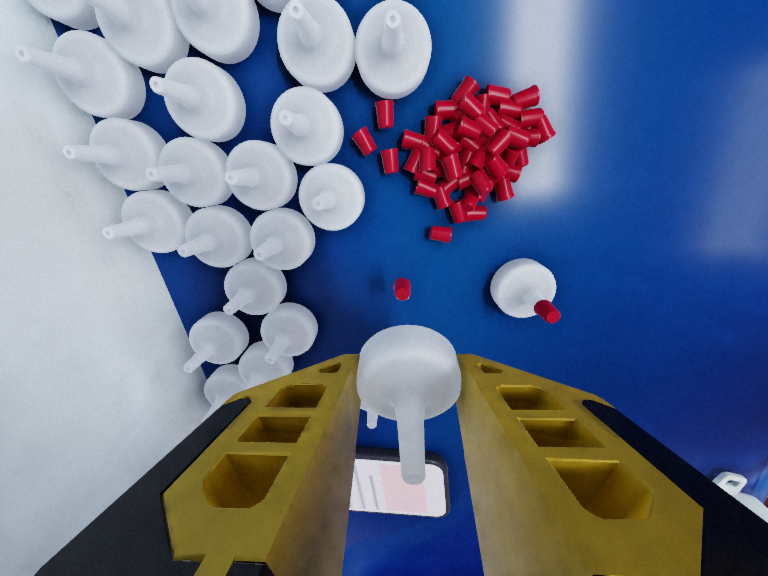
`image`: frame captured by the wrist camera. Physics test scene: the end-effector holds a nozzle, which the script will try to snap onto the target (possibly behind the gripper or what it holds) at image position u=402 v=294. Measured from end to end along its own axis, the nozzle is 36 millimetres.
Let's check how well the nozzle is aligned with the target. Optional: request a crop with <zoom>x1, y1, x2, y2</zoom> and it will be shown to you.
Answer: <zoom>280, 250, 530, 500</zoom>
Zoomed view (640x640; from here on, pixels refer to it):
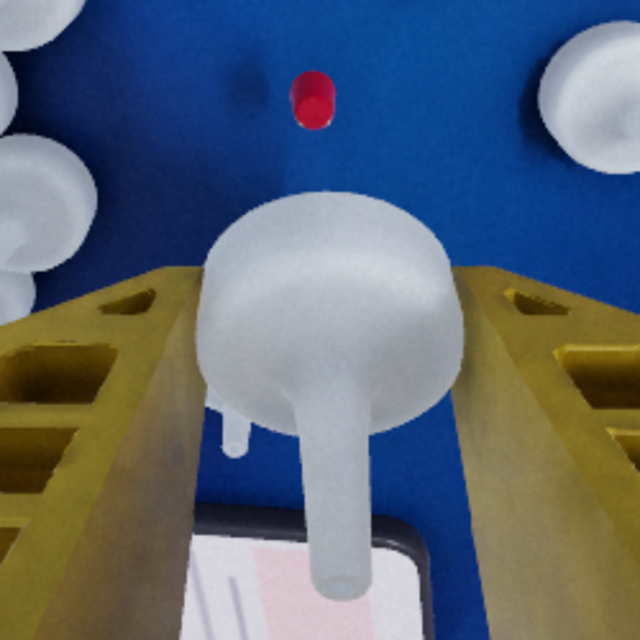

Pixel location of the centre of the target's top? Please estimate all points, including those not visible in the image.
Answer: [313, 113]

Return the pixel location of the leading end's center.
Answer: [325, 288]

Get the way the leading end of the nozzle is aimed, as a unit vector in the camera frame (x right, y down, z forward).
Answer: [0.03, -0.51, 0.86]

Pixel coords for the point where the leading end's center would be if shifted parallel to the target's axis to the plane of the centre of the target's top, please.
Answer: [316, 154]

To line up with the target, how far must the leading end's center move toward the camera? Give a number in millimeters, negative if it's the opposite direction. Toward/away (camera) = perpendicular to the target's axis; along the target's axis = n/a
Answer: 8

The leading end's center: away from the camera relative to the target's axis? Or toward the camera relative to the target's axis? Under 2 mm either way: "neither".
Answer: Away

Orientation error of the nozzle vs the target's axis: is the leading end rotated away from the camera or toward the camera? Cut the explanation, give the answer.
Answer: Toward

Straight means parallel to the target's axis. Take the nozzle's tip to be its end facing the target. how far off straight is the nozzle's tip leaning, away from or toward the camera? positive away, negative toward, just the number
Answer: -9°

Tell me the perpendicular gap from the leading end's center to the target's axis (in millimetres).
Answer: 8
